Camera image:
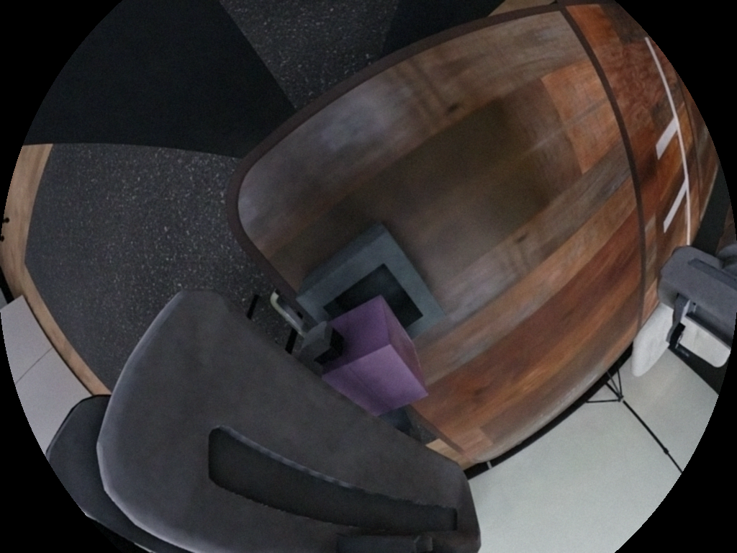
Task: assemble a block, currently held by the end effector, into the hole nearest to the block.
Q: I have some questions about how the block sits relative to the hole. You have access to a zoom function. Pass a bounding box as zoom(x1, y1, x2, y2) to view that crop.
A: zoom(240, 240, 470, 470)
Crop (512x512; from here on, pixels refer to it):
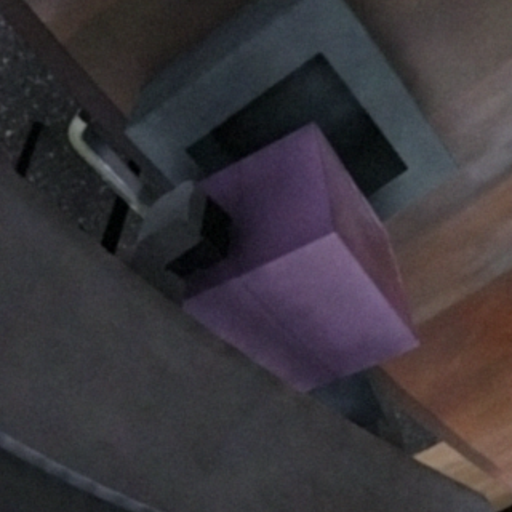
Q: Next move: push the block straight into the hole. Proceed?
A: No. Swing the block's tail end 3° right and 3° towards the camera, pivoting on its leading end. Turn it 6° counterclockwise, as seen from its tail end. Shift the block 8.4 mm right and 15.3 mm towards the camera. Then push it straight in.
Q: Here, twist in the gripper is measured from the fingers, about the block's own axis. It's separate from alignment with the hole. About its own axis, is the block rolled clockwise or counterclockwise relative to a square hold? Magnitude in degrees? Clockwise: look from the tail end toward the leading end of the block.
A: 8° clockwise
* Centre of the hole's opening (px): [300, 160]
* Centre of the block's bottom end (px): [283, 214]
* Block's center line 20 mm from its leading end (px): [286, 257]
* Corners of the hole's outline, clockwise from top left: [183, 150], [320, 50], [409, 168], [282, 252]
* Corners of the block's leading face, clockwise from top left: [173, 194], [314, 119], [386, 230], [258, 289]
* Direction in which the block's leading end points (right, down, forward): [-0.05, -0.42, 0.91]
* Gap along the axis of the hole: 4.7 mm
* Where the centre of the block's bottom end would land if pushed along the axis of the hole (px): [282, 206]
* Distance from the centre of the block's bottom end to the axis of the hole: 17.5 mm
